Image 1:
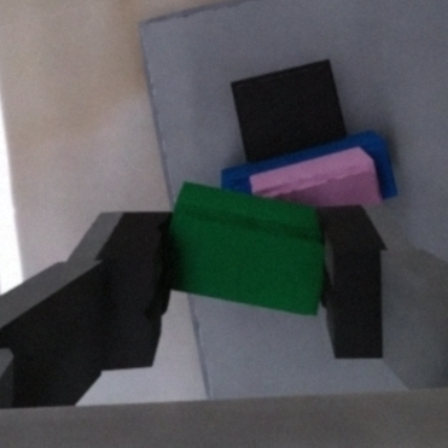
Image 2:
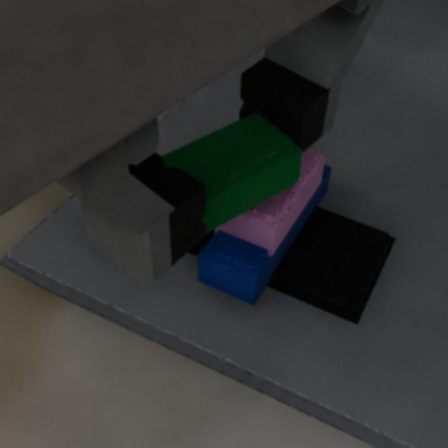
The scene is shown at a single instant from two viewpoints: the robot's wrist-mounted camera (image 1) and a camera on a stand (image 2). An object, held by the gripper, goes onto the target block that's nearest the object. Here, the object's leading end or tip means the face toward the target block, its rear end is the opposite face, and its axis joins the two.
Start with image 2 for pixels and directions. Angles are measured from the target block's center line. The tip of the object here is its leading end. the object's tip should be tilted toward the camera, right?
yes
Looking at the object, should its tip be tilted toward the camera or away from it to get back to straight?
toward
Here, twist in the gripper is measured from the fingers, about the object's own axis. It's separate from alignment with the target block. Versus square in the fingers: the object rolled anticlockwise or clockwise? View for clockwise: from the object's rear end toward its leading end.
clockwise
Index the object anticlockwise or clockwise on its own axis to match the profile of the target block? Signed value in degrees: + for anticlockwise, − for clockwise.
+24
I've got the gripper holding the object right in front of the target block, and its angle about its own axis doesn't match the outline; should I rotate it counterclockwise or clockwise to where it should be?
Rotate it 24° counterclockwise.
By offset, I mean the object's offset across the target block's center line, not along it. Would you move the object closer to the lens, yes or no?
No
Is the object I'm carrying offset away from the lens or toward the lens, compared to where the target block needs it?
It's offset toward the lens.
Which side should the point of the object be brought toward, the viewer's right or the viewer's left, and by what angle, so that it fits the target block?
The viewer's left, 2°
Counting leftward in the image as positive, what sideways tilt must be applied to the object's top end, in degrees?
-2°
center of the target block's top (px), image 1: [323, 211]
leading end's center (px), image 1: [245, 231]
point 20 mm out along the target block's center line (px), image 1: [351, 265]
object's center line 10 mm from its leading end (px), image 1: [245, 260]
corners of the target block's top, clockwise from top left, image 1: [258, 198], [373, 167], [386, 224], [270, 258]
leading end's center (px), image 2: [222, 191]
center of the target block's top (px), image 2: [274, 172]
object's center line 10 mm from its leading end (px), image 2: [222, 158]
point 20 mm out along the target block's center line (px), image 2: [281, 106]
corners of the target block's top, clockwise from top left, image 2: [275, 134], [322, 151], [273, 218], [220, 197]
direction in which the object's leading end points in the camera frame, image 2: [-0.07, 0.74, 0.67]
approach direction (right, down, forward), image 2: [-0.10, 0.77, 0.63]
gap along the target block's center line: 6.6 mm
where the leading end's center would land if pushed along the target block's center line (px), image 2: [222, 212]
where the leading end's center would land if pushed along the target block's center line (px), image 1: [244, 215]
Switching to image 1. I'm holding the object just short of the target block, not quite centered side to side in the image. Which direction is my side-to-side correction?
Rightward.
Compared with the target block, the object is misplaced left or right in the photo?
Left
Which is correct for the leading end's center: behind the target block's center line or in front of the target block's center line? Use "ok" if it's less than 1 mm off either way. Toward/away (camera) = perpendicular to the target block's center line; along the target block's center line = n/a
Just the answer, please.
in front
